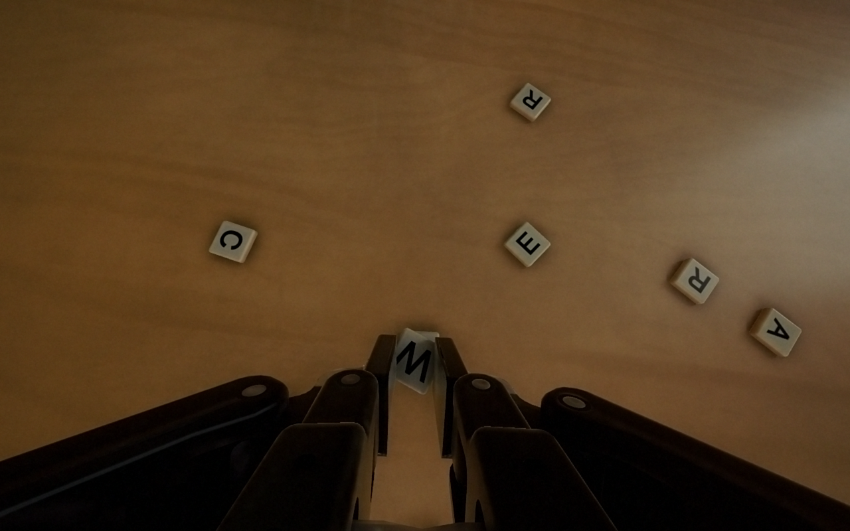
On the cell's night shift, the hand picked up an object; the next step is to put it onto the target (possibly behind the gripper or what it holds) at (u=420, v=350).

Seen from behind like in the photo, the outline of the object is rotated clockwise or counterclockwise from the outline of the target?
clockwise
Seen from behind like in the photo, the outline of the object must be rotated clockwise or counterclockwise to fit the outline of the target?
counterclockwise
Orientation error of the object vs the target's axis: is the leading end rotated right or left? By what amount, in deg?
Can't tell exactly from this view: probably between 17 degrees left and 11 degrees right. A closer look or another angle would help.
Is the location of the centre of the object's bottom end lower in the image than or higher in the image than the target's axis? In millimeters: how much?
0.4 mm lower
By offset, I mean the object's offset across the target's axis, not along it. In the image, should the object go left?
No
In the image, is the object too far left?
Yes
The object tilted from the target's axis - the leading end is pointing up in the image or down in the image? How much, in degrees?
1 degree down
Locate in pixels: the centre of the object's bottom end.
[414, 359]
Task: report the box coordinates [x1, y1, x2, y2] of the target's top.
[400, 330, 439, 371]
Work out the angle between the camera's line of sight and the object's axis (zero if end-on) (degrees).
6
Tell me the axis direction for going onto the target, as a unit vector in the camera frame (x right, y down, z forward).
[-0.03, 0.20, 0.98]
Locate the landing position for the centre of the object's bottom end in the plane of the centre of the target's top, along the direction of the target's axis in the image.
[415, 351]
